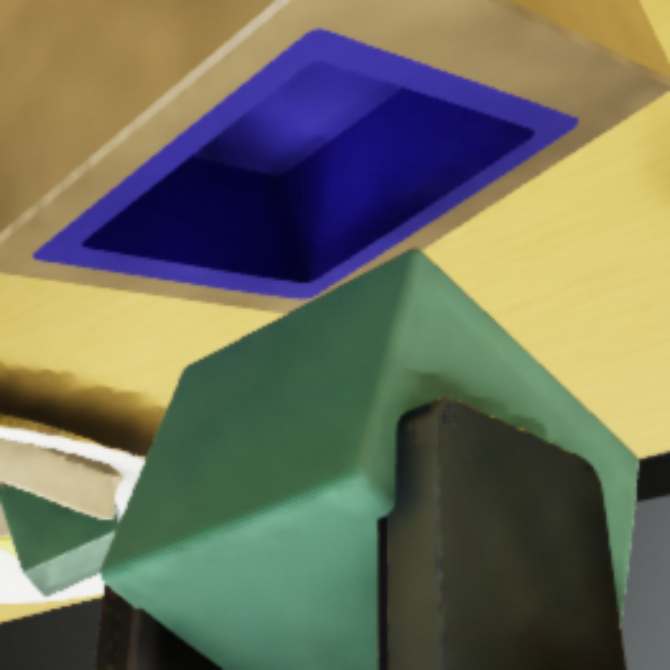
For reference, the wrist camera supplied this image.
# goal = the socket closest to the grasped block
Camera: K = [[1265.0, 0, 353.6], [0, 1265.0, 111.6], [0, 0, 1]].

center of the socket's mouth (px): [314, 187]
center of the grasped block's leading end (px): [403, 403]
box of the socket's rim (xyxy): [77, 53, 540, 285]
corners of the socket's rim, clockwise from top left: [77, 246], [320, 53], [540, 132], [310, 285]
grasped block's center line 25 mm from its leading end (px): [345, 623]
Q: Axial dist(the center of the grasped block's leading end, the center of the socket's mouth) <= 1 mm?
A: no
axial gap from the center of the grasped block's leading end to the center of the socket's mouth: 0.024 m
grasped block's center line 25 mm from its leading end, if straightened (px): [479, 654]
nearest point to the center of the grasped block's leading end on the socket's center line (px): [374, 392]
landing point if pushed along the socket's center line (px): [343, 206]
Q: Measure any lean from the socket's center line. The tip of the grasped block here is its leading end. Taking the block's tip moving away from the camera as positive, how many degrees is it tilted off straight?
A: 25.8°
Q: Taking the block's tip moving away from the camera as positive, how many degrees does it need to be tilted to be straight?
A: -25.8°
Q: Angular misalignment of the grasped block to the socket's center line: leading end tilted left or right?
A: right
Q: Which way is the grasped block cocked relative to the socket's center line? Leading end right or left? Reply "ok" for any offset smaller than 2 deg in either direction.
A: right
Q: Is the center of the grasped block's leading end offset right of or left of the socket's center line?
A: right
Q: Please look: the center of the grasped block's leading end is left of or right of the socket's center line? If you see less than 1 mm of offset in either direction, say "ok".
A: right
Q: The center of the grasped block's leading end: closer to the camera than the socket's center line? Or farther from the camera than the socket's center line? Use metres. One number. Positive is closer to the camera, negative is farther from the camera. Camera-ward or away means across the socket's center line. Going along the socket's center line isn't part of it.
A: -0.007
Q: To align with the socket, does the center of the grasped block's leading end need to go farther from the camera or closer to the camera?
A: closer
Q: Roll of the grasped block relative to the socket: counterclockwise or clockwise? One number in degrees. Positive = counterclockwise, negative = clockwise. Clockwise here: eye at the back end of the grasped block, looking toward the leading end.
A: 0.1
